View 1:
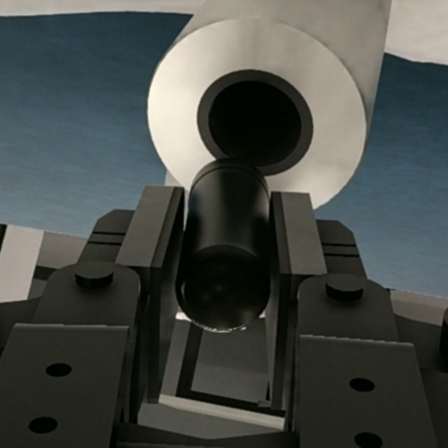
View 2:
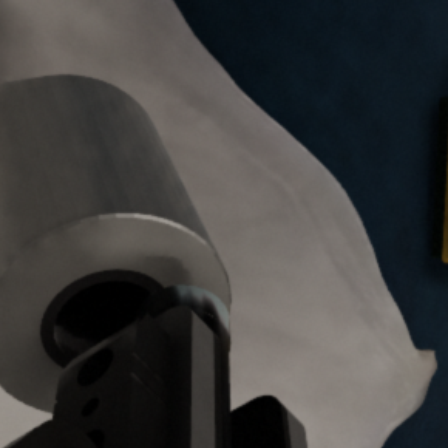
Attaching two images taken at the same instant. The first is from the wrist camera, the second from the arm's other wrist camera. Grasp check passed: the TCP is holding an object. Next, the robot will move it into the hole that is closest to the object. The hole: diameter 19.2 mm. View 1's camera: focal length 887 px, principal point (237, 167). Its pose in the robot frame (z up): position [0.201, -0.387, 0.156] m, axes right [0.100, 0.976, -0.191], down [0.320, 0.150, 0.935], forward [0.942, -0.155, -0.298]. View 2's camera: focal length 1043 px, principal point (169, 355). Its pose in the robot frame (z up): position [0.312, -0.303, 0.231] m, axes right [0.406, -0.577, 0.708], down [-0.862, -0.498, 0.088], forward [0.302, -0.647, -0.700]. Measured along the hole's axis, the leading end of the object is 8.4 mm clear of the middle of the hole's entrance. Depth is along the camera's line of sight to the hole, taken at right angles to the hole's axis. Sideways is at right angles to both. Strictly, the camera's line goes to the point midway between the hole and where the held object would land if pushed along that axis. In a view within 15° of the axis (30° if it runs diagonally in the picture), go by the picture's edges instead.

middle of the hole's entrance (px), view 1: (254, 124)
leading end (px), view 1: (229, 194)
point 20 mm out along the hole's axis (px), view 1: (233, 172)
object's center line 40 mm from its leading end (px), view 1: (223, 280)
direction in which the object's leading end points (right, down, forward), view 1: [0.02, -0.31, 0.95]
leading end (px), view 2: (182, 321)
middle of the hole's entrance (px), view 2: (108, 324)
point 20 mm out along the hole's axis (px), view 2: (133, 401)
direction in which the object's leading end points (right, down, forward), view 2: [0.02, -0.65, 0.76]
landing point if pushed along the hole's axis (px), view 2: (170, 291)
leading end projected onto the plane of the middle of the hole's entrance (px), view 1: (238, 174)
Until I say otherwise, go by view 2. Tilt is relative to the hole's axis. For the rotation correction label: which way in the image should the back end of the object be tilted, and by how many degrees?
Right, 15°
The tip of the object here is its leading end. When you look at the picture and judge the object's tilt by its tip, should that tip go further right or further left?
The tip should go further left.
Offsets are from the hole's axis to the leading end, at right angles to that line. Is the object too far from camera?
No
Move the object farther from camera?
Yes
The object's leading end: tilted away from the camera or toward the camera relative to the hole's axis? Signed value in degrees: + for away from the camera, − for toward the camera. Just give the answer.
5
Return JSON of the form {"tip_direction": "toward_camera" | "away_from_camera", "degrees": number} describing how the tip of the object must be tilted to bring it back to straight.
{"tip_direction": "toward_camera", "degrees": 5}
